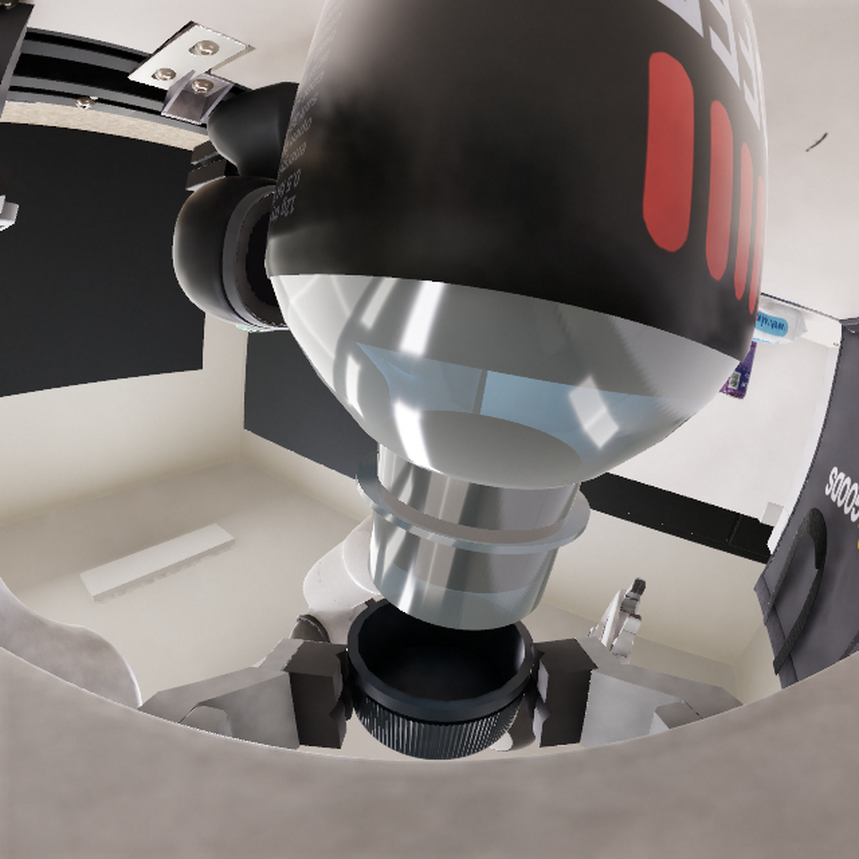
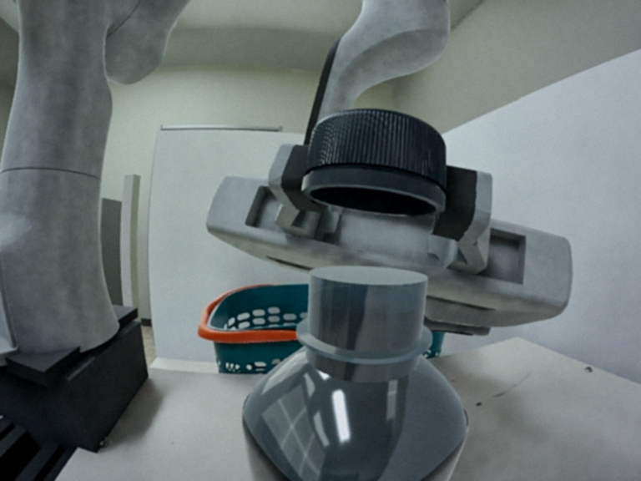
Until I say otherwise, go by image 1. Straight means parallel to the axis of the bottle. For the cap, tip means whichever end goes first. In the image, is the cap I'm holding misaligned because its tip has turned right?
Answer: No

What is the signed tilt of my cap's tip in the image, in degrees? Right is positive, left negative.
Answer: -5.4°

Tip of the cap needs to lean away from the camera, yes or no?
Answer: No

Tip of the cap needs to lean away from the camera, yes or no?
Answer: No
